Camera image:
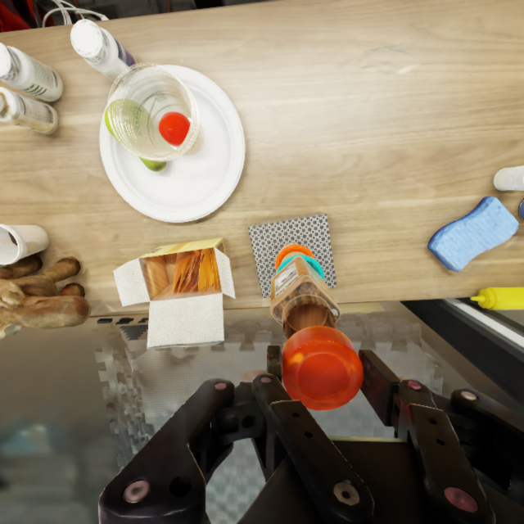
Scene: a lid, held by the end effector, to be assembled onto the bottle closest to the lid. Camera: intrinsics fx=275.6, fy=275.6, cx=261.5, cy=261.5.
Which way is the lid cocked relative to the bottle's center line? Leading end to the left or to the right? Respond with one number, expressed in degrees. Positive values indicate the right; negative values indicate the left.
-1
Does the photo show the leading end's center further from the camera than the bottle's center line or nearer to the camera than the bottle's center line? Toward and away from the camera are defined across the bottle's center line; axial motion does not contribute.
further
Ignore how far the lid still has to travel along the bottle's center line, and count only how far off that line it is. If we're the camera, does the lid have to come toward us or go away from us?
toward us
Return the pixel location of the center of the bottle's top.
(309, 326)
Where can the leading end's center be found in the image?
(318, 360)
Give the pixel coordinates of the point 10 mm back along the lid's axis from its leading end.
(321, 370)
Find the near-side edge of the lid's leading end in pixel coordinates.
(308, 326)
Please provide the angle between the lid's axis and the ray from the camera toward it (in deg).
34
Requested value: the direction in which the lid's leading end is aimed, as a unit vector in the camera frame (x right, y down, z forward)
[0.02, -0.23, 0.97]
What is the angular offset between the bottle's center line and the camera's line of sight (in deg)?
28
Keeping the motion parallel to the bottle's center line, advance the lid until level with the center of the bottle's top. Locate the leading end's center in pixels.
(310, 332)
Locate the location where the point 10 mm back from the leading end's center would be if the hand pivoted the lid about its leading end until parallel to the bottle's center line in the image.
(320, 370)
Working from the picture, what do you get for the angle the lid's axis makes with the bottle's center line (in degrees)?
1
